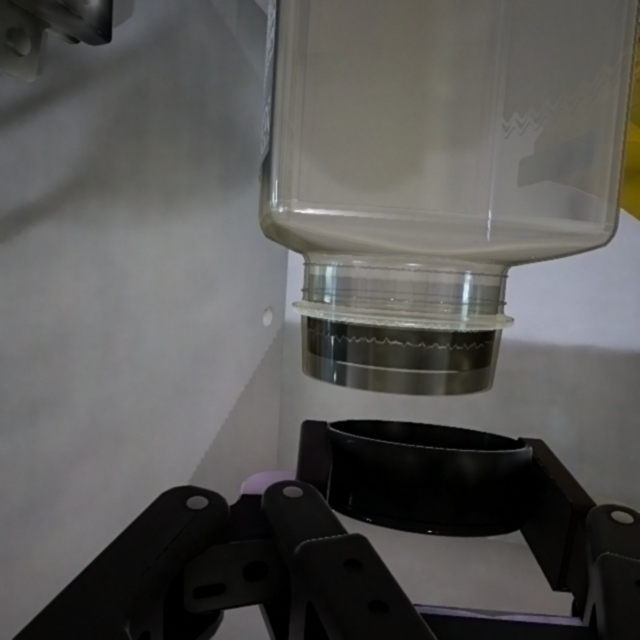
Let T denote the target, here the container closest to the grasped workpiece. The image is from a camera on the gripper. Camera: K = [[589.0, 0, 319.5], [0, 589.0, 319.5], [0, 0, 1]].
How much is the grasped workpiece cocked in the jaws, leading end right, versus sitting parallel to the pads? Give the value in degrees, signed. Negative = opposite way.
0
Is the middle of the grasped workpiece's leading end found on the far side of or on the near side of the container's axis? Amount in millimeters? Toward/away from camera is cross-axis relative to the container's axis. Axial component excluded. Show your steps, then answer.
Leading end at (424, 433), container at (395, 375)
Gap along the axis ≈ 16.0 mm
Pushed straight on, it lands at (429, 374)
Its miss has a component of 4.0 px to the far side
Scale that way ≈ 0.65 px/mm
Offset = 4.0 / 0.65 = 6.2 mm
Final answer: Far side, 6.2 mm
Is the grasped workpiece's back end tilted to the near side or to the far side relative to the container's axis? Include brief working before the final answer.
Leading end at (424, 433)
10 mm back along its center line: (422, 470)
If it were straight, that would be at (422, 469)
The difference has a component of 1.8 px to the near side
At about 1.22 px/mm, that's 1.8 / 1.22 = 1.5 mm
Its back end leans asin(1.5 / 10) = 9° that way, so its leading end points to the far side
Final answer: Near side
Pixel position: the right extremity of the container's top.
(493, 384)
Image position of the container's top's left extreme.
(303, 367)
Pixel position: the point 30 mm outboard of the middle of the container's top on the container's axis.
(387, 487)
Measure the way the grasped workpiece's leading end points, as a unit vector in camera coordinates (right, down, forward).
[0.08, -0.99, 0.06]
